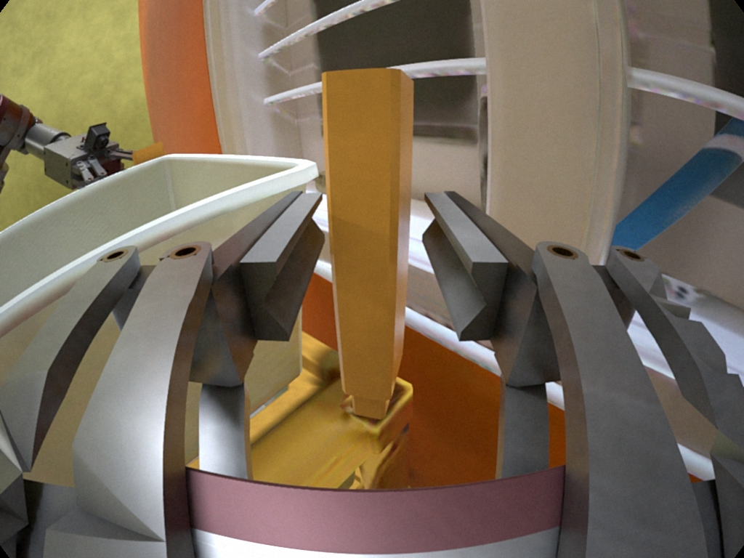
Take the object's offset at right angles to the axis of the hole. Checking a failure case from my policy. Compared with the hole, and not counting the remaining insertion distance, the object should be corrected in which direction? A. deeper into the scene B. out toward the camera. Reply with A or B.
A
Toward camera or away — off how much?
5 mm toward the camera.
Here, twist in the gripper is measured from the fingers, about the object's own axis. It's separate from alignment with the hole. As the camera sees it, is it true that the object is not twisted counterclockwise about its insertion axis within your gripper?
Yes
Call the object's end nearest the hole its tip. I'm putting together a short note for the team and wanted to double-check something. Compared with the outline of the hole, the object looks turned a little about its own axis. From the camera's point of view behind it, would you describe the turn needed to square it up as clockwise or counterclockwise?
Clockwise
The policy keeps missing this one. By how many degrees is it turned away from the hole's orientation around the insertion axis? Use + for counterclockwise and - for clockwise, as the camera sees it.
26.1°
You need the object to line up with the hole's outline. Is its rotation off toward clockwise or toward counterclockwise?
It's off toward counterclockwise.
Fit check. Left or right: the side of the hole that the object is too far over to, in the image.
Left
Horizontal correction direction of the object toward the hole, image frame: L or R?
R
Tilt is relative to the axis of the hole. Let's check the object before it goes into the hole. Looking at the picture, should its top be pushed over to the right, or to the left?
Left
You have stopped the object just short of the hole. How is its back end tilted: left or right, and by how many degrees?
Right, 4.6°
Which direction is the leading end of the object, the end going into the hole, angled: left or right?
left
